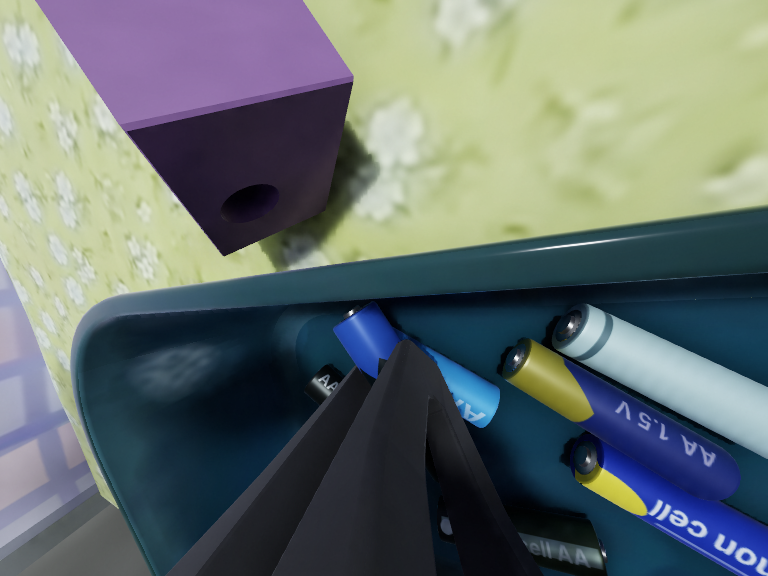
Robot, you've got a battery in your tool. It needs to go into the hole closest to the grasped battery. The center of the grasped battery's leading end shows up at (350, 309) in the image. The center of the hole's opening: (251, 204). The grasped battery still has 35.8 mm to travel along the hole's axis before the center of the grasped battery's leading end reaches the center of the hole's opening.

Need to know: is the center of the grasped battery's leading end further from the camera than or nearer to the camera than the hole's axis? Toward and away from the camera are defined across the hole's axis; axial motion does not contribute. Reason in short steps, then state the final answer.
Leading end at (350, 309), hole at (251, 204)
Gap along the axis ≈ 35.8 mm
Pushed straight in, it lands at (277, 202)
Its miss has a component of 9.9 px further from the camera
Scale that way ≈ 2.05 px/mm
Offset = 9.9 / 2.05 = 4.8 mm
Answer: Further
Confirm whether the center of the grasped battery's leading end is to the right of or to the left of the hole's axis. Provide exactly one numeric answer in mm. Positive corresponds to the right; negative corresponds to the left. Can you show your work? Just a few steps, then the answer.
Leading end at (350, 309), hole at (251, 204)
Gap along the axis ≈ 35.8 mm
Pushed straight in, it lands at (277, 202)
Its miss has a component of 23.2 px to the right
Scale that way ≈ 3.89 px/mm
Offset = 23.2 / 3.89 = 6.0 mm
Answer: 6.0
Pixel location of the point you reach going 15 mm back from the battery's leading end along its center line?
(380, 354)
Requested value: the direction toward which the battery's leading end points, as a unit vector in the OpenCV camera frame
[-0.56, -0.83, 0.01]
